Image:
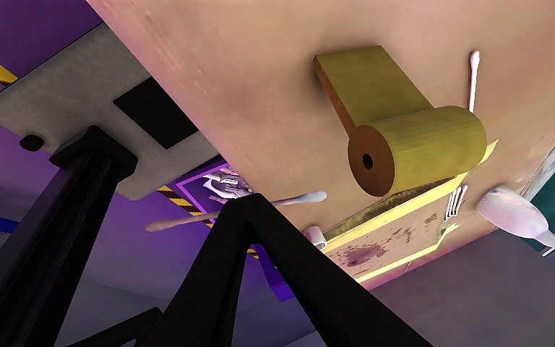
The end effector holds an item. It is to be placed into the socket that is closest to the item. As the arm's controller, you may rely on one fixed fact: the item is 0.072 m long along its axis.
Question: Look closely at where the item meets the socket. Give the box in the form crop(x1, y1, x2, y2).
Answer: crop(280, 120, 420, 260)
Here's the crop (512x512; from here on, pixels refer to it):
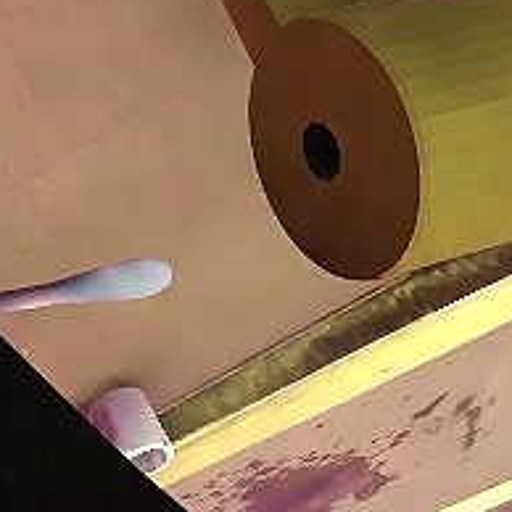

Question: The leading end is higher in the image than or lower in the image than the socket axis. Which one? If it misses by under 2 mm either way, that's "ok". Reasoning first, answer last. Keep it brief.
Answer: Leading end at (173, 271), socket at (320, 151)
Gap along the axis ≈ 15.1 mm
Pushed straight in, it lands at (298, 236)
Its miss has a component of 75.7 px toward the bottom of the picture
Scale that way ≈ 9.56 px/mm
Offset = 75.7 / 9.56 = 7.9 mm
Answer: Lower

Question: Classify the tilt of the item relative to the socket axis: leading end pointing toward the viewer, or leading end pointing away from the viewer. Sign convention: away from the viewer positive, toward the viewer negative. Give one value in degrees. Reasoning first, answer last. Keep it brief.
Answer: If it were straight, the item would be seen about 69° from end-on
It's seen about 78° from end-on
Its back end leans 78 - 69 = 9° away from the viewer, so its leading end points toward the viewer
Answer: -9

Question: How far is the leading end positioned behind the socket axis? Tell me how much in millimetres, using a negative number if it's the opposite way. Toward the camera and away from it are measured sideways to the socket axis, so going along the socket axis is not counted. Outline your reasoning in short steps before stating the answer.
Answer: Leading end at (173, 271), socket at (320, 151)
Gap along the axis ≈ 15.1 mm
Pushed straight in, it lands at (298, 236)
Its miss has a component of 46.8 px away from the viewer
Scale that way ≈ 5.3 px/mm
Offset = 46.8 / 5.3 = 8.8 mm
Answer: 8.8

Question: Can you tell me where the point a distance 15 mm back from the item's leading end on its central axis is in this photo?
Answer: (35, 295)

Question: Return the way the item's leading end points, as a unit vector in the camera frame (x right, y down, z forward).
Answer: [0.98, -0.18, -0.01]

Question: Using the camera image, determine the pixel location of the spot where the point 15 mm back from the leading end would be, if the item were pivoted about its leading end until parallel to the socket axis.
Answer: (40, 307)

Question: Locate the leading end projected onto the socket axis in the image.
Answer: (183, 187)
